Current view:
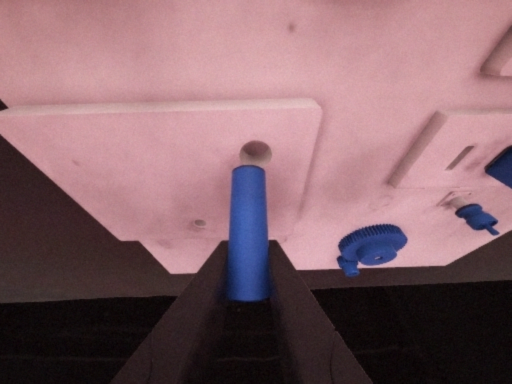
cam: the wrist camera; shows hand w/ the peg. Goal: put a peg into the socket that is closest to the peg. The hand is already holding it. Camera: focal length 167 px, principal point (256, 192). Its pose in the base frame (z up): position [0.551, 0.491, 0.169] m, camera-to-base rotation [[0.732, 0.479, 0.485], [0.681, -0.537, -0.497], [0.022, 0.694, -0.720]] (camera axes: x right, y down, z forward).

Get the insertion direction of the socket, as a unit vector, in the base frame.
[0.00, 0.00, -1.00]
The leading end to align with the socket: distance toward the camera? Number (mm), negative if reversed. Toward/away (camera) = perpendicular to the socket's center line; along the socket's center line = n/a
0
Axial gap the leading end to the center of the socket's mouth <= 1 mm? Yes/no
No
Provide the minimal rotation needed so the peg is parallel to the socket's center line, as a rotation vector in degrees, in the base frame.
[-18, -17, 0]
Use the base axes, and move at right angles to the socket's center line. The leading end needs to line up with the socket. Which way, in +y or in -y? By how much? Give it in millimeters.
+y, 2 mm
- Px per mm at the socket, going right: 1.9
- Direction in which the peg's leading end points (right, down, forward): [-0.02, -0.93, 0.36]
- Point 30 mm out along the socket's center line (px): (257, 195)
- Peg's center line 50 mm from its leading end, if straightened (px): (246, 293)
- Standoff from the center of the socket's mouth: 15 mm
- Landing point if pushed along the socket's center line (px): (248, 155)
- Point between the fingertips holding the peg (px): (252, 243)
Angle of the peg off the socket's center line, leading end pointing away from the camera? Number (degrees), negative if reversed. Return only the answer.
-25
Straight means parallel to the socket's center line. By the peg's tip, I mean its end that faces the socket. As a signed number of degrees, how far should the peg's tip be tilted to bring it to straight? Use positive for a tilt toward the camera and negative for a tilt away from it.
-25°
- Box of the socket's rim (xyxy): [239, 140, 271, 168]
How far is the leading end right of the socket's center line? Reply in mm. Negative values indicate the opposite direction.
-4
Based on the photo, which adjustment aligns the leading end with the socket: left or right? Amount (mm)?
Right, 4 mm
